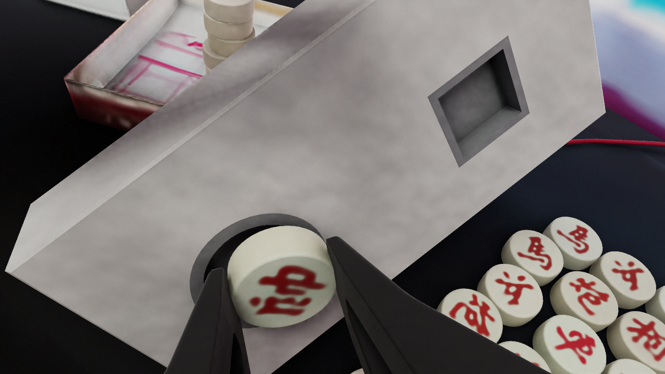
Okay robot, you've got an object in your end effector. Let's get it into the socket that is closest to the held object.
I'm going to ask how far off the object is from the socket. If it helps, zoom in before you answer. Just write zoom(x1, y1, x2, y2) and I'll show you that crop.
zoom(150, 140, 360, 350)
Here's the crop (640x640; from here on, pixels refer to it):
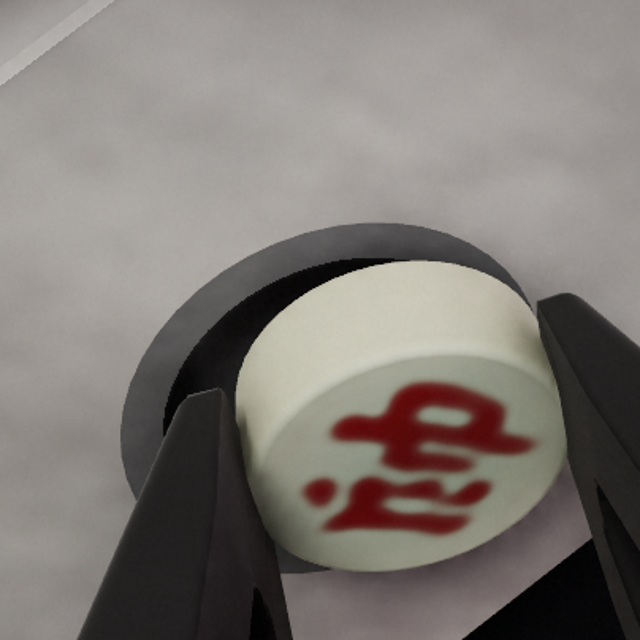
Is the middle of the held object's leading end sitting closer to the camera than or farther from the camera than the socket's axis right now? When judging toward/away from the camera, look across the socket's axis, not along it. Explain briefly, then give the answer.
Leading end at [392, 374], socket at [343, 408]
Gap along the axis ≈ 4.0 mm
Pushed straight in, it lands at [379, 348]
Its miss has a component of 39.3 px closer to the camera
Scale that way ≈ 8.75 px/mm
Offset = 39.3 / 8.75 = 4.5 mm
Answer: closer
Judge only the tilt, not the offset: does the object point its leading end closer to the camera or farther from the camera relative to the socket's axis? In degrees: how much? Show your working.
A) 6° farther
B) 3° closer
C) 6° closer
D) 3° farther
Leading end at [392, 374]
10 mm back along its center line: [415, 464]
If it were straight, that would be at [427, 449]
The difference has a component of 9.5 px farther from the camera
At about 9.24 px/mm, that's 9.5 / 9.24 = 1.0 mm
Its rear end leans asin(1.0 / 10) = 6° that way, so its leading end points closer to the camera
Answer: C
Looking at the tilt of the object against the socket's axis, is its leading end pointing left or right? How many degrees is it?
8° right
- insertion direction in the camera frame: [-0.38, -0.44, 0.81]
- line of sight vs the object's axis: 46°
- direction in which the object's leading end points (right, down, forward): [-0.27, -0.57, 0.77]
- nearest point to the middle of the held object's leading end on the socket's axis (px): [355, 436]
